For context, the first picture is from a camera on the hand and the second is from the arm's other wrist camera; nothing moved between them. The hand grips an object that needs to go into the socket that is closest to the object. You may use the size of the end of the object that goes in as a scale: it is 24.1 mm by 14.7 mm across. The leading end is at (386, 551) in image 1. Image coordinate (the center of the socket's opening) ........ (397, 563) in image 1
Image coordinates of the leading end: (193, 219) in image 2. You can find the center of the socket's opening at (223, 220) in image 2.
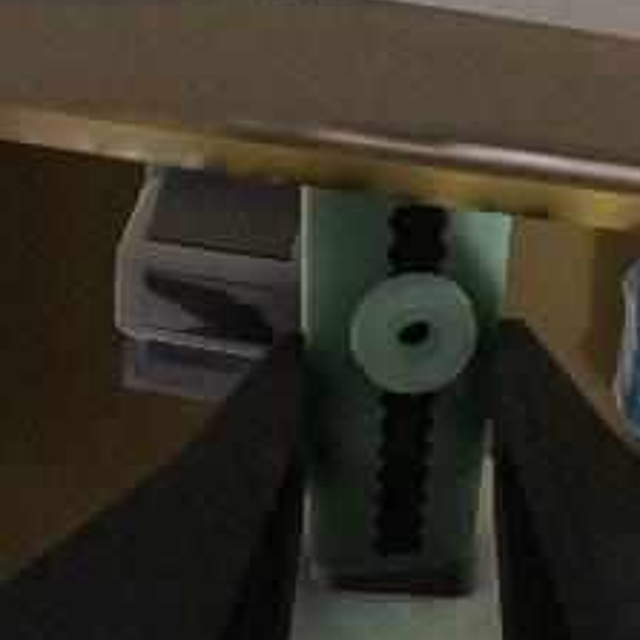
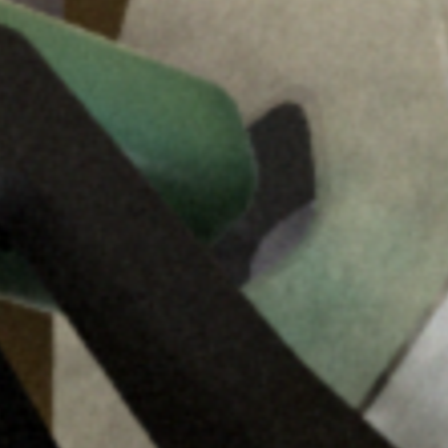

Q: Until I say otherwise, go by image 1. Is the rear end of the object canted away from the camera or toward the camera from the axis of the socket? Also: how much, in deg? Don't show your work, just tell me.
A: 0 deg
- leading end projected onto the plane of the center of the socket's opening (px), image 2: (210, 225)
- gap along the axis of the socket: 2.0 mm
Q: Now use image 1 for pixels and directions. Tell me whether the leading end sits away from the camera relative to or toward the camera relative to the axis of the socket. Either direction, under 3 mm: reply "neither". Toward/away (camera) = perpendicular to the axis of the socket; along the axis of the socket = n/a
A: neither
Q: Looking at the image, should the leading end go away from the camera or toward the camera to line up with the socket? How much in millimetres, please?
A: toward, 0.4 mm
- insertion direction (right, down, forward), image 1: [-0.04, 0.98, 0.22]
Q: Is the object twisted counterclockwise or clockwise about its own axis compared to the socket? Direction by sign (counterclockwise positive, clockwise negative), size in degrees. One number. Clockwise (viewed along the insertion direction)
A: 12
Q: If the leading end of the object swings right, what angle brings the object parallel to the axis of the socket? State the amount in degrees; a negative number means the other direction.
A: 0
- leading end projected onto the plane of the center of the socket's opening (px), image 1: (385, 561)
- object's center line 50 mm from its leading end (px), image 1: (404, 232)
